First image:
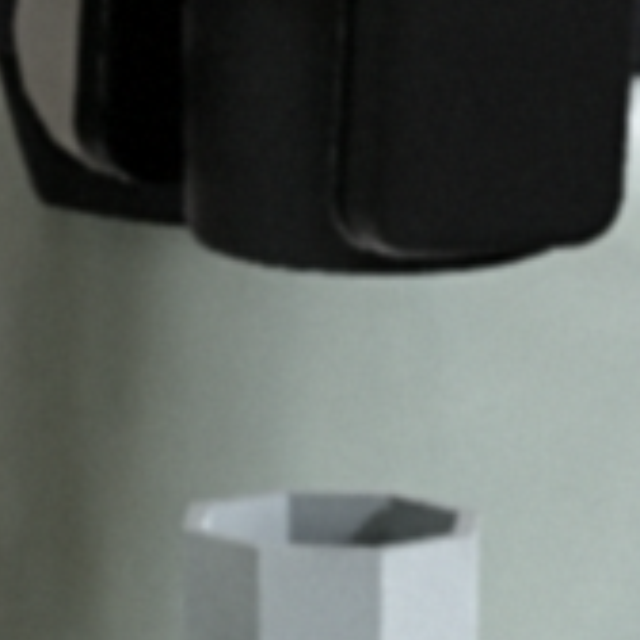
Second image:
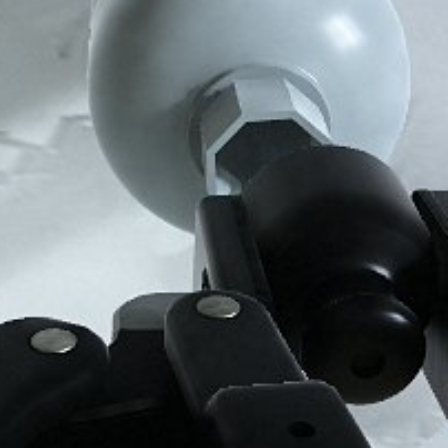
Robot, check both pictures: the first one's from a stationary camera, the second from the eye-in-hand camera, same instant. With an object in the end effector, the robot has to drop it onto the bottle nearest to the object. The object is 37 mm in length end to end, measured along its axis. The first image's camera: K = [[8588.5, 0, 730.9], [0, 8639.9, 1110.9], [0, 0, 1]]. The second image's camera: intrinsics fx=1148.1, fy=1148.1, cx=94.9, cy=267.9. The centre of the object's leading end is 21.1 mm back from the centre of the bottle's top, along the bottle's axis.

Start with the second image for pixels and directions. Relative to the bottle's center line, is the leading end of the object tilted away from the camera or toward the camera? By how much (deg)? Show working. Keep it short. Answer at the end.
Leading end at (318, 224)
30 mm back along its center line: (356, 334)
If it were straight, that would be at (353, 329)
The difference has a component of 5.8 px away from the camera
At about 6.47 px/mm, that's 5.8 / 6.47 = 0.9 mm
Its back end leans asin(0.9 / 30) = 2° that way, so its leading end points toward the camera
So: toward, 2°
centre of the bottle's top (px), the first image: (330, 519)
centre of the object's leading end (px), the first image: (379, 239)
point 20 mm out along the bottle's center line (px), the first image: (333, 245)
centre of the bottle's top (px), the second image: (269, 170)
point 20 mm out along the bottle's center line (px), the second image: (284, 224)
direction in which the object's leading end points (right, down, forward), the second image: [0.00, -0.51, 0.86]
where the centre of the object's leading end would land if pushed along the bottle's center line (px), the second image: (298, 167)
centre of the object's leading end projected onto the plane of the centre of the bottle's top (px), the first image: (376, 530)
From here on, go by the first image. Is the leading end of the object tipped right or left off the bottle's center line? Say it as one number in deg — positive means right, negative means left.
1
